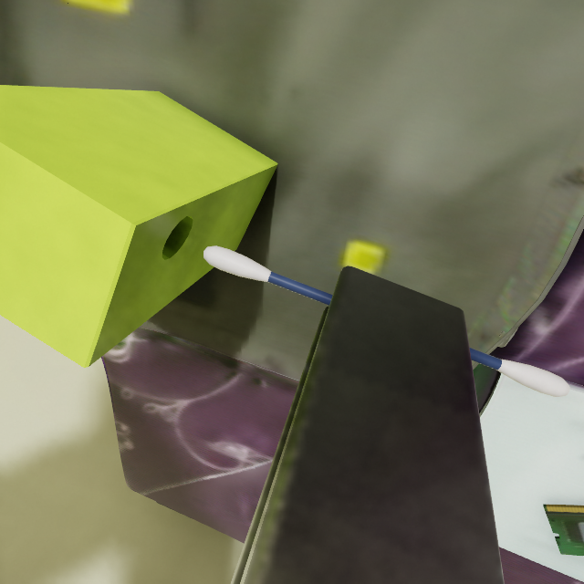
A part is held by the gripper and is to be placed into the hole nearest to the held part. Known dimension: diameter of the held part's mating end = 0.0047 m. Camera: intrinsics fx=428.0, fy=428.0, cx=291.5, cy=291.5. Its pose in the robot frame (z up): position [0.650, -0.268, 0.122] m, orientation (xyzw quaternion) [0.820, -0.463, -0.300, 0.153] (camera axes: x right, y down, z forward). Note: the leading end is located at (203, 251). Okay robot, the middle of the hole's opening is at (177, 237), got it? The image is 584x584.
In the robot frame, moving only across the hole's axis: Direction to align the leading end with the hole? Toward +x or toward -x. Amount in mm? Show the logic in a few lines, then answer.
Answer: Move toward the bottom of the picture ≈ 0.4 mm, along [-0.75, 0.00, 0.66]
Move away from the viewer ≈ -5.5 mm, along [-0.66, 0.00, -0.75]
x: 0.4 × -0.75 + -5.5 × -0.66 = 3.3 mm
Answer: +x, 3.3 mm
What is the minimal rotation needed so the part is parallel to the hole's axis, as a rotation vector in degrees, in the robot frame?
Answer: [-6, 0, -8]
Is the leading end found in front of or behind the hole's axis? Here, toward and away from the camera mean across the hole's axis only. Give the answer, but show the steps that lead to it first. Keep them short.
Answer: Leading end at (203, 251), hole at (177, 237)
Gap along the axis ≈ 4.3 mm
Pushed straight in, it lands at (186, 240)
Its miss has a component of 8.3 px away from the viewer
Scale that way ≈ 1.51 px/mm
Offset = 8.3 / 1.51 = 5.5 mm
Answer: Behind
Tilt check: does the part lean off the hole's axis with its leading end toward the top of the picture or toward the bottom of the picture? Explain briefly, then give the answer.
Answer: Leading end at (203, 251)
50 mm back along its center line: (427, 336)
If it were straight, that would be at (407, 376)
The difference has a component of 44.4 px toward the top of the picture
At about 4.82 px/mm, that's 44.4 / 4.82 = 9.2 mm
Its back end leans asin(9.2 / 50) = 11° that way, so its leading end points toward the bottom of the picture
Answer: Down
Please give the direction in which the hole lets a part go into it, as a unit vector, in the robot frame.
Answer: [0.00, 1.00, 0.00]
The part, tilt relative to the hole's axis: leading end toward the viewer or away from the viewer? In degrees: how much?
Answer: Away, 1°
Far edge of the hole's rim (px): (184, 242)
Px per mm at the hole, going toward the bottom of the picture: 5.0
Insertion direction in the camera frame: [-0.85, -0.52, 0.03]
